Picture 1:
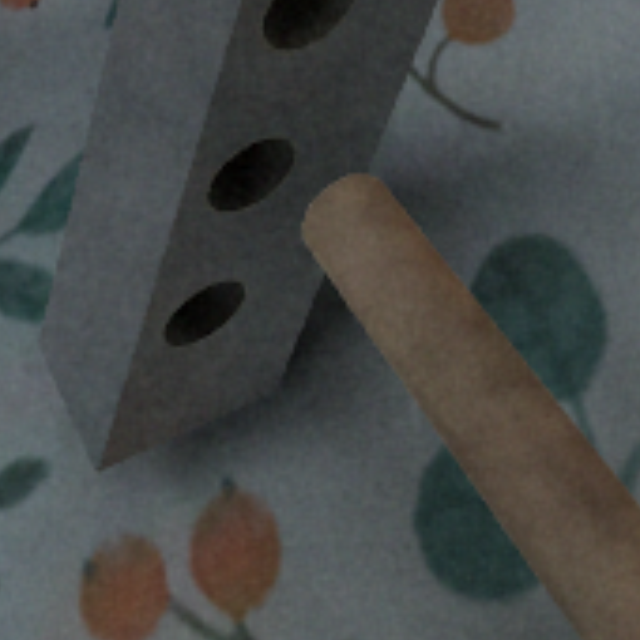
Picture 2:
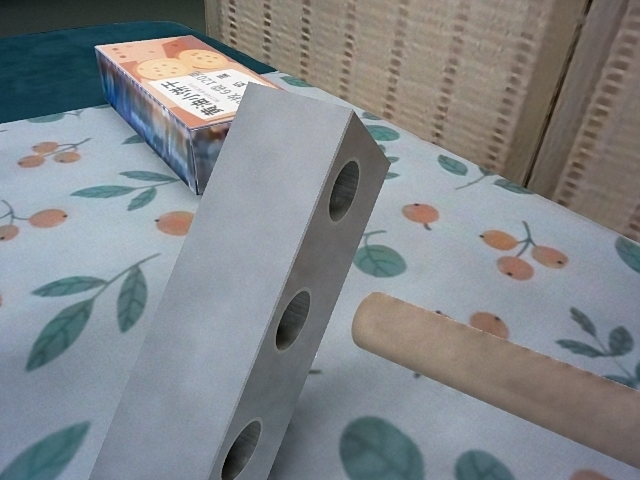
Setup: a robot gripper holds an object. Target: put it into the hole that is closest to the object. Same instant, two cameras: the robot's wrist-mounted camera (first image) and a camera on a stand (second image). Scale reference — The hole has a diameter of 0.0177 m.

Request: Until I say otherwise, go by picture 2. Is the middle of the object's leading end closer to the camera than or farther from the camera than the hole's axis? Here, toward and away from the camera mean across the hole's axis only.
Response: Farther

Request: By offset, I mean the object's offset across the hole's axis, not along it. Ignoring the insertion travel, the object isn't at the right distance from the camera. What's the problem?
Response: It's too far from the camera.

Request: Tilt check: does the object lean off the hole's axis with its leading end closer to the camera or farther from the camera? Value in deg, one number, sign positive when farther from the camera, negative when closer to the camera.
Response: 1

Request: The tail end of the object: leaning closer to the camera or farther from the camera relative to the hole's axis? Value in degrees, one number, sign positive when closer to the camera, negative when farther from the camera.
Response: 1

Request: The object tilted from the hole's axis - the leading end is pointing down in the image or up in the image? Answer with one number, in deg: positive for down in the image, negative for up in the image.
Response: 1
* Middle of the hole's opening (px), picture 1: [252, 175]
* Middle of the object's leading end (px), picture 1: [331, 196]
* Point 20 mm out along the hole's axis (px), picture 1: [311, 261]
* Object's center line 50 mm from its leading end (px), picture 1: [524, 453]
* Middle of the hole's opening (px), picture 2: [293, 320]
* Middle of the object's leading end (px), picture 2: [356, 314]
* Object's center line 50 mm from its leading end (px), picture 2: [545, 391]
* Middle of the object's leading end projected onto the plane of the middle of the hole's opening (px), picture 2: [310, 294]
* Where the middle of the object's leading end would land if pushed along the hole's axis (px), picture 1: [287, 136]

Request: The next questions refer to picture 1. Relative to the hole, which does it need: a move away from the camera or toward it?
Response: away

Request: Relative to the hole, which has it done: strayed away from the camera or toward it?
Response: toward
